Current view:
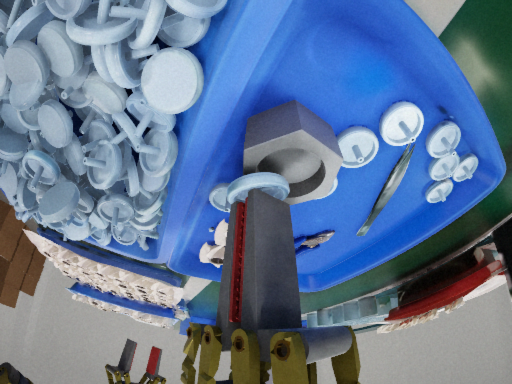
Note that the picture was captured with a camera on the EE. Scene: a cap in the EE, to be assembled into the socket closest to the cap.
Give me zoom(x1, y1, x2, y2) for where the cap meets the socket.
zoom(110, 20, 350, 260)
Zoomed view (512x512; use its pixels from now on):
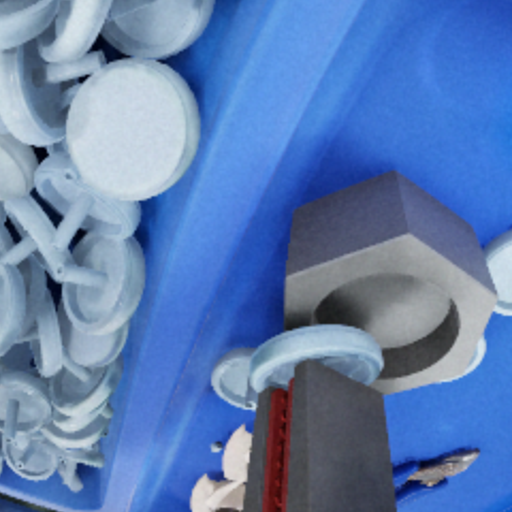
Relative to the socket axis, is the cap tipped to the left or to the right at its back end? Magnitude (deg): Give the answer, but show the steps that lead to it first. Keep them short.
Leading end at [314, 354]
10 mm back along its center line: [319, 392]
If it were straight, that would be at [312, 387]
The difference has a component of 6.2 px to the right
At about 4.28 px/mm, that's 6.2 / 4.28 = 1.4 mm
Its back end leans asin(1.4 / 10) = 8° that way, so its leading end points to the left
Final answer: right, 8°
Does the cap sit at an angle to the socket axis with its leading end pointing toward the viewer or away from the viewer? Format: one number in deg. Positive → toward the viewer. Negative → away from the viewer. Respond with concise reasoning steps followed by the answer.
Leading end at [314, 354]
10 mm back along its center line: [319, 392]
If it were straight, that would be at [312, 387]
The difference has a component of 7.6 px away from the viewer
At about 2.6 px/mm, that's 7.6 / 2.6 = 2.9 mm
Its back end leans asin(2.9 / 10) = 17° that way, so its leading end points toward the viewer
Final answer: +17
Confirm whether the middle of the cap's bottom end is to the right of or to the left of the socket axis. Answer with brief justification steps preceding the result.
Leading end at [314, 354], socket at [385, 332]
Gap along the axis ≈ 5.4 mm
Pushed straight in, it lands at [314, 338]
Its miss has a component of 71.1 px to the left
Scale that way ≈ 4.02 px/mm
Offset = 71.1 / 4.02 = 17.7 mm
Final answer: left
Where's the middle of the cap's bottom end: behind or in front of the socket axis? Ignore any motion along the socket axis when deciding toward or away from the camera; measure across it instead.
behind
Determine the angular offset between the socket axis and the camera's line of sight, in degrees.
46°
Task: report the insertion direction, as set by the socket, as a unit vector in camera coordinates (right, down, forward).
[0.04, -0.77, 0.64]
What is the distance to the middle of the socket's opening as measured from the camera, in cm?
11.8 cm
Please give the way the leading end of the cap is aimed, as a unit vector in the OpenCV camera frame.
[-0.13, -0.91, 0.39]
